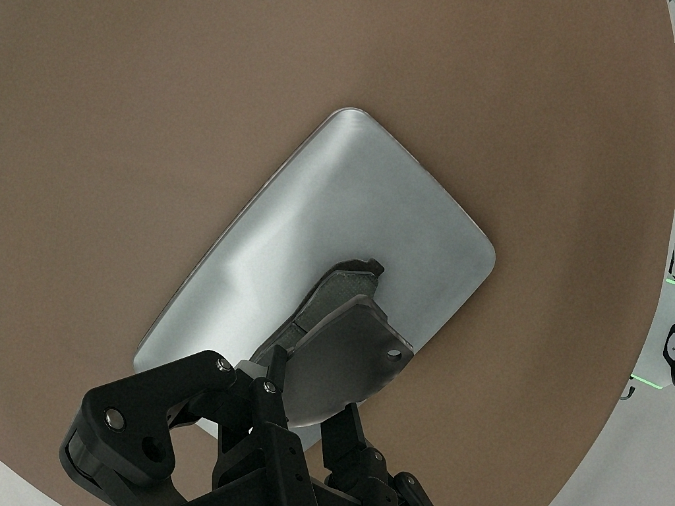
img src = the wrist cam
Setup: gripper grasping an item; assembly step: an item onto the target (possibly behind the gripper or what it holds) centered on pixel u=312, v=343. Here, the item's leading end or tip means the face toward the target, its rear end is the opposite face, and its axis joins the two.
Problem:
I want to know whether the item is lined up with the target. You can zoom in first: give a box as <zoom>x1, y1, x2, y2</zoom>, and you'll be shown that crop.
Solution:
<zoom>170, 170, 470, 470</zoom>
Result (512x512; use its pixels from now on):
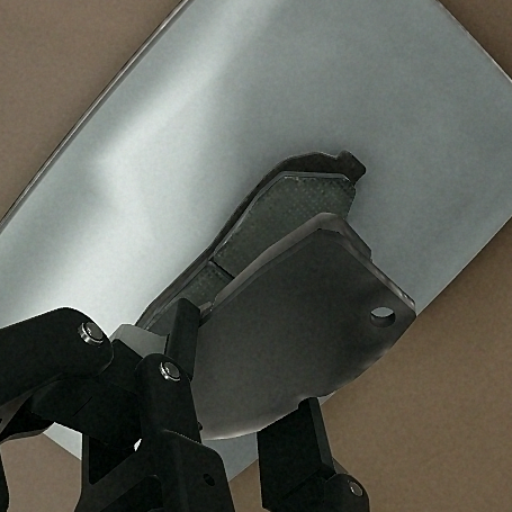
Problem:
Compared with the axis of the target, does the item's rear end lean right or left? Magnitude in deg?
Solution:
left, 11°
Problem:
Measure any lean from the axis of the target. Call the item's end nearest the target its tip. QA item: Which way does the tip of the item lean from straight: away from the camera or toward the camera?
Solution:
The tip leans 14° toward the camera.
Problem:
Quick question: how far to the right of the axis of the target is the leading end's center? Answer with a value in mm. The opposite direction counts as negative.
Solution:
+0.4
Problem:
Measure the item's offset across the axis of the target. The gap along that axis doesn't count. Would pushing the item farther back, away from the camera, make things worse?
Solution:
No
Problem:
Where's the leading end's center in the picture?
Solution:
[243, 317]
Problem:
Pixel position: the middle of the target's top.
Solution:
[242, 295]
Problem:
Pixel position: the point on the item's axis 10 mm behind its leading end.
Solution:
[236, 341]
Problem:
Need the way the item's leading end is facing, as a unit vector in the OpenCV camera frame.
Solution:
[0.14, -0.37, 0.92]
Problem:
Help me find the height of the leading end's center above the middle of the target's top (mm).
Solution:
25.9 mm
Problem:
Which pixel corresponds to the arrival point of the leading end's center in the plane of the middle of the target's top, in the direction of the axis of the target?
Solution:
[243, 282]
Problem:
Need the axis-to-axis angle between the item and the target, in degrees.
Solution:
18°
